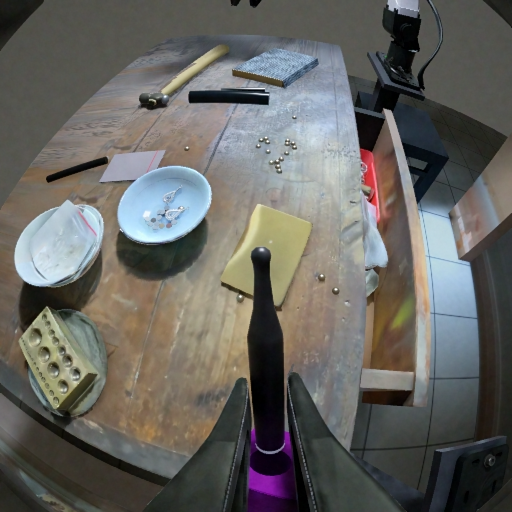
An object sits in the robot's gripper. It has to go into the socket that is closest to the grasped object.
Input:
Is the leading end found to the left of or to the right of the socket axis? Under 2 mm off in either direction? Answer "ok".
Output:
ok

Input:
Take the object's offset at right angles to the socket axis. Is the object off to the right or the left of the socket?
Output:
It's off to the left.

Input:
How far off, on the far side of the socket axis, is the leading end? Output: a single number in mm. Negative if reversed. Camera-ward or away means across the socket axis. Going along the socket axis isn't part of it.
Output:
5.9

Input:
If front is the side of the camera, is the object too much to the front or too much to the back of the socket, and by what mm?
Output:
Too much to the back, 5.9 mm.

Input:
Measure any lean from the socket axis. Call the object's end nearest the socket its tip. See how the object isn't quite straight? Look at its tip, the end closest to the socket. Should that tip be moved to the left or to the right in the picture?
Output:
Left

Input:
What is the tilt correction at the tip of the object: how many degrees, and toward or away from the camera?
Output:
8° toward the camera

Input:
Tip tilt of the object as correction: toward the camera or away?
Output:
As correction, the tip should be tilted 8° toward the camera.

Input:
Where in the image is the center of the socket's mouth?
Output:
(270, 461)

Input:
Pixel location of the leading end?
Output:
(270, 446)

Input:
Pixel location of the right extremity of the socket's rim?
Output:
(291, 462)

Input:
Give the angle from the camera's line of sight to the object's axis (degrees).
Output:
40

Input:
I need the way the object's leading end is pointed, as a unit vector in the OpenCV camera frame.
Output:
[0.06, 0.99, 0.14]

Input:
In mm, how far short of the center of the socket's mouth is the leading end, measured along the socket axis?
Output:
4.7 mm

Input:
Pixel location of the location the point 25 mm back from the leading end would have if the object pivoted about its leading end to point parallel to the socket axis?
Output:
(275, 402)

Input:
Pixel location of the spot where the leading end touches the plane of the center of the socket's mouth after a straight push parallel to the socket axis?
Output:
(269, 453)

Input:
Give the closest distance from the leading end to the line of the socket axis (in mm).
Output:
5.9
